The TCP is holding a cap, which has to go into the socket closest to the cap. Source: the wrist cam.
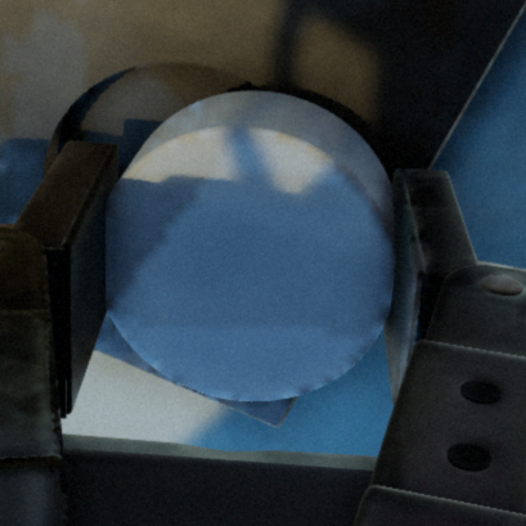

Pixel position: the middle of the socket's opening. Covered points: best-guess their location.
(181, 195)

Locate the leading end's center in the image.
(258, 225)

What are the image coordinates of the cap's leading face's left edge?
(124, 187)

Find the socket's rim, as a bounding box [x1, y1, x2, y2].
[44, 61, 319, 316]

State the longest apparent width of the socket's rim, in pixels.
279 px

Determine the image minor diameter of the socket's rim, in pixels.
250 px

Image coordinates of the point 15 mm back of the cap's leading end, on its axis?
(243, 270)

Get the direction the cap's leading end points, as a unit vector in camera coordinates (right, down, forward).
[0.10, -0.39, 0.91]

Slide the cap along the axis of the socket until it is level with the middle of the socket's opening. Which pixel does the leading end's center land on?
(262, 205)

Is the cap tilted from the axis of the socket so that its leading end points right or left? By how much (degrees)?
right, 4°

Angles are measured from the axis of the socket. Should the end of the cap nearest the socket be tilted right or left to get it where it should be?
left

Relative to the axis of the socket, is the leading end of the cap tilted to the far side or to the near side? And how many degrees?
far side, 1°
